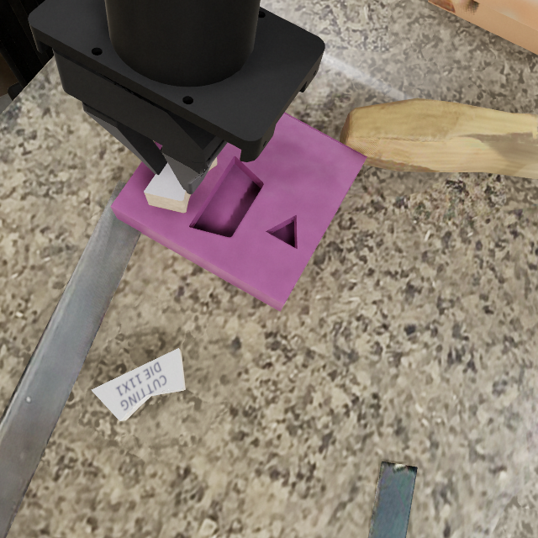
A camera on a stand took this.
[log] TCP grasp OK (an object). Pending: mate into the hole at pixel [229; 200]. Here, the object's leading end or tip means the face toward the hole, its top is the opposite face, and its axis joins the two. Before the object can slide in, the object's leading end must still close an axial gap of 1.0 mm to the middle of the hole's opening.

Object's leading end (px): [186, 179]
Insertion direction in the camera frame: [-0.07, 0.25, 0.96]
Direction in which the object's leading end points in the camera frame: [-0.06, 0.27, 0.96]
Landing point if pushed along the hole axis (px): [186, 180]

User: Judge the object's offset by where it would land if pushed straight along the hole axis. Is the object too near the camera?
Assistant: No
